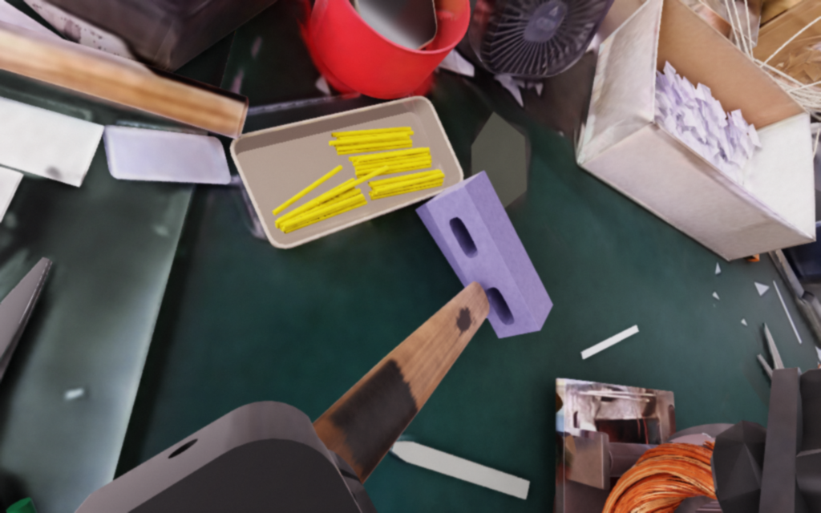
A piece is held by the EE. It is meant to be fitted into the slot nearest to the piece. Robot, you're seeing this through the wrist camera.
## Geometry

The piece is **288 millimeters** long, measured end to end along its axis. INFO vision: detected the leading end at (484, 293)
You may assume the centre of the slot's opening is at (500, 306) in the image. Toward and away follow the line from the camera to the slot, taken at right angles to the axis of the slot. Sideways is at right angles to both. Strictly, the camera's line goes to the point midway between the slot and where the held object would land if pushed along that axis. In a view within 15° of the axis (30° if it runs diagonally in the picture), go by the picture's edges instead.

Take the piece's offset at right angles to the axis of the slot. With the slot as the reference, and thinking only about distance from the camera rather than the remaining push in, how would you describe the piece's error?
Closer to the camera than the target

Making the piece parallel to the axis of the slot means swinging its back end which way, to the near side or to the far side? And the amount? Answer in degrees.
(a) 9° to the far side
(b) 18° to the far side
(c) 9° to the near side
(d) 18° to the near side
a

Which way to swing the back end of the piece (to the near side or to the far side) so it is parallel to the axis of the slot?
Far side
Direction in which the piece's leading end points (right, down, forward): [0.47, -0.30, 0.83]
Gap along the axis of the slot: 0.6 mm
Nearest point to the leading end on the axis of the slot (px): (500, 306)
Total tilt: 9°
